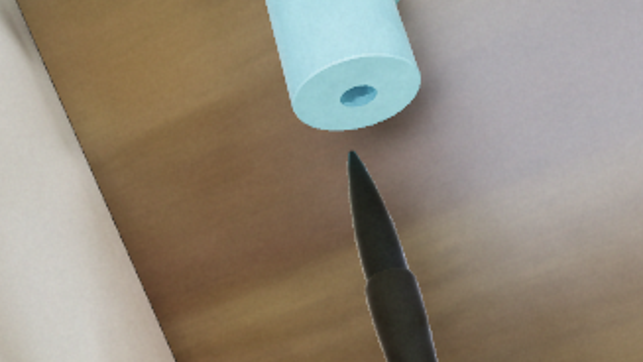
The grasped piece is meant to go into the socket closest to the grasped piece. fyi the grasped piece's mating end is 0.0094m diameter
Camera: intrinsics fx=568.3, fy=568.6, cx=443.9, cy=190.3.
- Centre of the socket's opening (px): (358, 96)
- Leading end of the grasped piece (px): (351, 151)
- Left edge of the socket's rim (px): (340, 101)
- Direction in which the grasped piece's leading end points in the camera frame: [-0.31, -0.78, 0.54]
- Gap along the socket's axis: 17.6 mm
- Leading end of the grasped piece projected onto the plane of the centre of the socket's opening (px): (335, 94)
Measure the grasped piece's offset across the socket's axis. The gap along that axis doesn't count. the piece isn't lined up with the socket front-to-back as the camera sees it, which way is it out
forward, toward the camera
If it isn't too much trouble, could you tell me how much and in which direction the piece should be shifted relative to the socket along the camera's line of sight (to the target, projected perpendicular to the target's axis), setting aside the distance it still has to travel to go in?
4.2 mm away from the camera
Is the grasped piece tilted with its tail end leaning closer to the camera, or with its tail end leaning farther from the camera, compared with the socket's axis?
Closer
